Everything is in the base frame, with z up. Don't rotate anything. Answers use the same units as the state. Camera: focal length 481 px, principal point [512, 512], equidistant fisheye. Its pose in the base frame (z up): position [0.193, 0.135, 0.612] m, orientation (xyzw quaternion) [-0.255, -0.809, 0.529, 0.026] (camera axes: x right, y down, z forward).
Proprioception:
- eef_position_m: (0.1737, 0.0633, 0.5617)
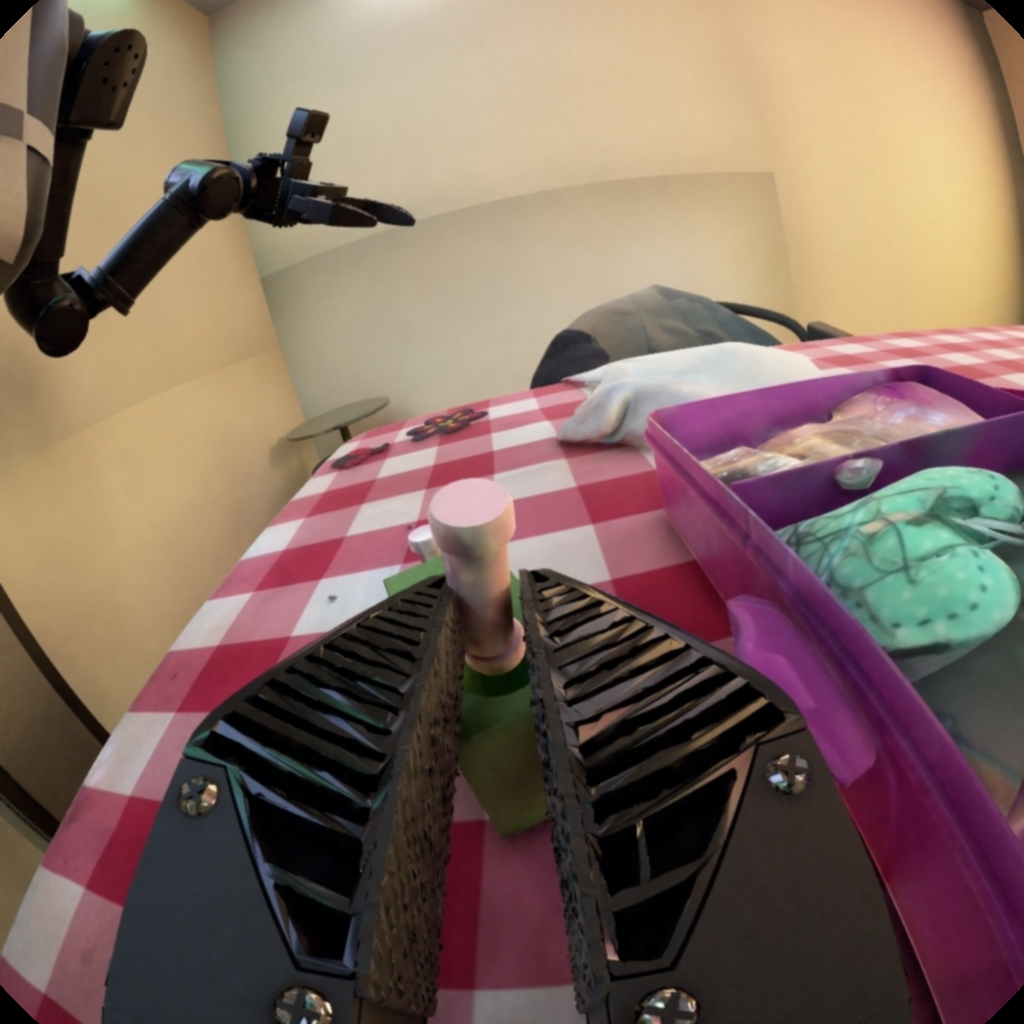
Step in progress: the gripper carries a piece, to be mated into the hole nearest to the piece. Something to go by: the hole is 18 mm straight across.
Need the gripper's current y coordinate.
0.0633

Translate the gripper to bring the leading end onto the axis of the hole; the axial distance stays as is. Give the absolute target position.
(0.1738, 0.0650, 0.5617)
